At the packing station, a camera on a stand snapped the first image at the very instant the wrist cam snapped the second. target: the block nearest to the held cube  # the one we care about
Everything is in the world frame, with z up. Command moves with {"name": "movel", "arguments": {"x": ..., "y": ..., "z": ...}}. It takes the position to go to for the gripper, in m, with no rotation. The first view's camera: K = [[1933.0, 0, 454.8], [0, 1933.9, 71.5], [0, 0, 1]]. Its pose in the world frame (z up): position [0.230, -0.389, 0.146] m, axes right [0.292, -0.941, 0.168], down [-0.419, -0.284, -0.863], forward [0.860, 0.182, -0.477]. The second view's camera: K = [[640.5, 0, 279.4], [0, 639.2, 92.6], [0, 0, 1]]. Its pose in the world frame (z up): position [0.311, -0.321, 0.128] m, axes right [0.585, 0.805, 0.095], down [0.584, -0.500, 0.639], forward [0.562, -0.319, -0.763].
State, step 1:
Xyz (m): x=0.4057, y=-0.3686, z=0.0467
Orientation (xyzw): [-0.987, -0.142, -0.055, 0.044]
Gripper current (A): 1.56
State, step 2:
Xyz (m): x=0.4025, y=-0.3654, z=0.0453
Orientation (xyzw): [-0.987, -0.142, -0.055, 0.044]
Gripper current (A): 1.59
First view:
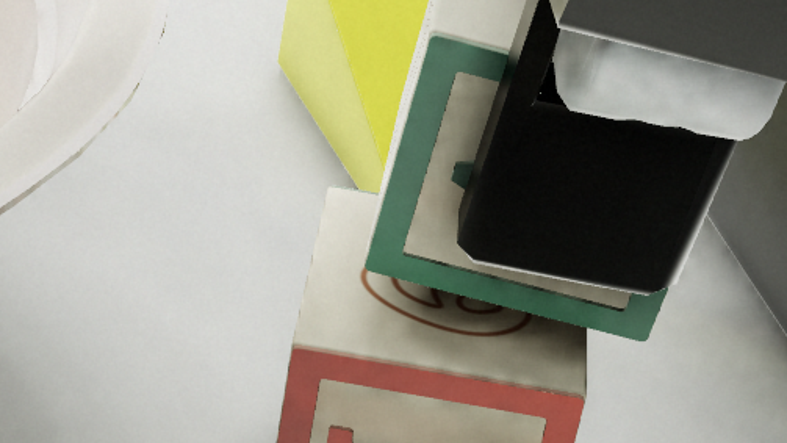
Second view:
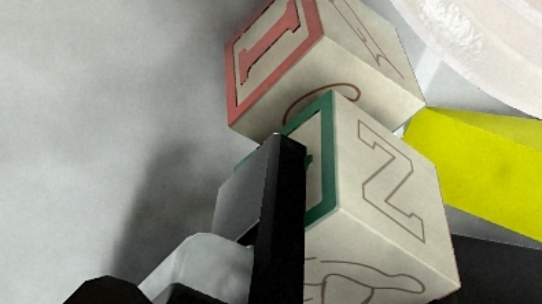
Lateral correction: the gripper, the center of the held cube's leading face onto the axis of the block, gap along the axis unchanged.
{"name": "movel", "arguments": {"x": 0.3953, "y": -0.3611, "z": 0.0453}}
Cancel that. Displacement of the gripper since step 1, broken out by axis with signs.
x=-0.0032, y=0.0032, z=-0.0014
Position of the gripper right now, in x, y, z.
x=0.4025, y=-0.3654, z=0.0453
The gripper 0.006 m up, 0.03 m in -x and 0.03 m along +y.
{"name": "movel", "arguments": {"x": 0.3725, "y": -0.3354, "z": 0.0513}}
